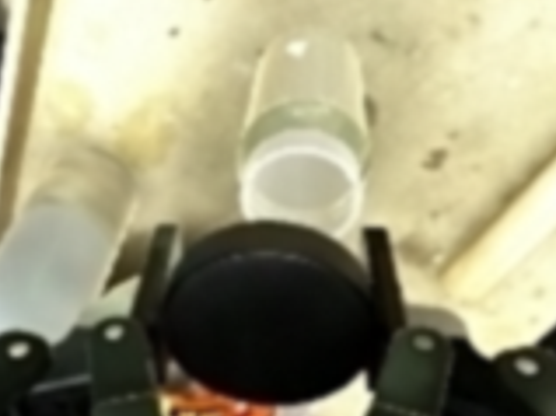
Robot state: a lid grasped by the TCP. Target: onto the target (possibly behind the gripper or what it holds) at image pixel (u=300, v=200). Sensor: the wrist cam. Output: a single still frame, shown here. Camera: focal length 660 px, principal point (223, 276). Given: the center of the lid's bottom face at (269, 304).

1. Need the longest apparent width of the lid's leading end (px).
207 px
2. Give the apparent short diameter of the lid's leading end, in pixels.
154 px
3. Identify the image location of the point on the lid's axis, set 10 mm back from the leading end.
(267, 333)
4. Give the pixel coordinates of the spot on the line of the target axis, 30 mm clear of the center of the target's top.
(297, 255)
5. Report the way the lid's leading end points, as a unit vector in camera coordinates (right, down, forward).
[0.11, -0.63, 0.77]
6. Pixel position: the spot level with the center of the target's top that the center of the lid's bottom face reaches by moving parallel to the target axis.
(284, 163)
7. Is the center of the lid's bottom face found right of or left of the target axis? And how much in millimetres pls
Left, 6 mm
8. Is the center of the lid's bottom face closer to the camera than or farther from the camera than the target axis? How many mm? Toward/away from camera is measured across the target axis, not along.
Closer, 14 mm
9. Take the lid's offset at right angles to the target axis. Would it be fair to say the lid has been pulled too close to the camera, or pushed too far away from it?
pulled
